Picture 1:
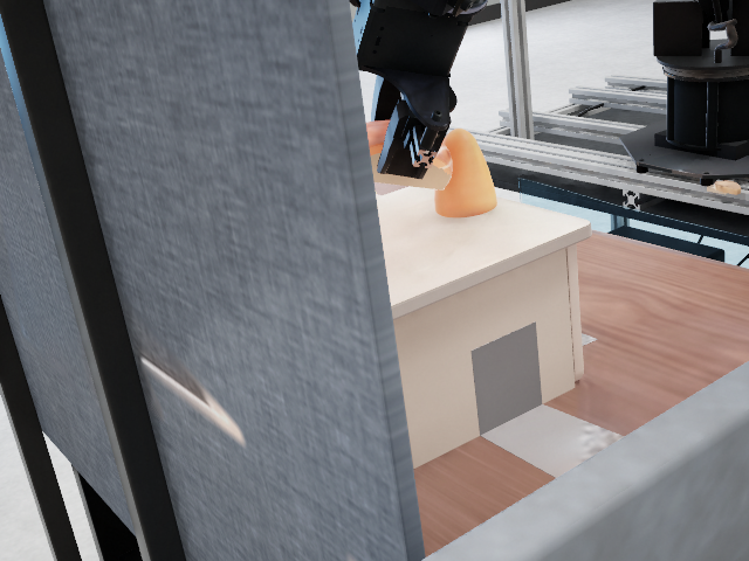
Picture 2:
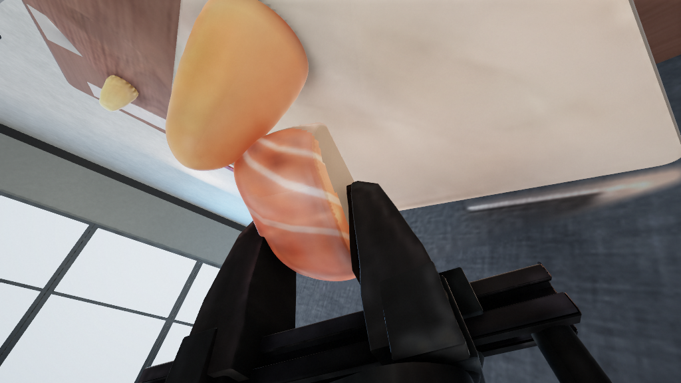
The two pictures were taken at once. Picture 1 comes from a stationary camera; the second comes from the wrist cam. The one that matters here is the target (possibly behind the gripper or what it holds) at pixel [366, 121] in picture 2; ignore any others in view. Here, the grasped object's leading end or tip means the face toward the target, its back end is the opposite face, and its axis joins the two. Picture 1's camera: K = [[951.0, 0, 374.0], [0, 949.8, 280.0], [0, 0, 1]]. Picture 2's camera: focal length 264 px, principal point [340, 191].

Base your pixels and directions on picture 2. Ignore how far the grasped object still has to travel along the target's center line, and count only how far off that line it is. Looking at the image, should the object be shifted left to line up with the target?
No
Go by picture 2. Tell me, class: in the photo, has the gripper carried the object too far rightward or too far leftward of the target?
It has carried it too far leftward.
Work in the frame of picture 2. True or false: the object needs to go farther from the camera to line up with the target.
False
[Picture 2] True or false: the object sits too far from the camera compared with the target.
True
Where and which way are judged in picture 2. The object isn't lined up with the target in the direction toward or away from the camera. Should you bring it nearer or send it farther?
Nearer
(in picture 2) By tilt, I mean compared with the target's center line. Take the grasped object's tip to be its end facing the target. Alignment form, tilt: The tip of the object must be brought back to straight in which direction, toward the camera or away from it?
The tip must be brought back 25° toward the camera.
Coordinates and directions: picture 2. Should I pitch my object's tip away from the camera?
No.
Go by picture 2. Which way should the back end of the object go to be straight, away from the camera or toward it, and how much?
Away from the camera, 25 degrees.
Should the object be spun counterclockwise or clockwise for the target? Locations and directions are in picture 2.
Counterclockwise
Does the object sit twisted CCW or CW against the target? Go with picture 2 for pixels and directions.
It sits twisted 24° CW.
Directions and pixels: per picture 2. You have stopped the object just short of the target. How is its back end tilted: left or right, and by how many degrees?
Right, 2°
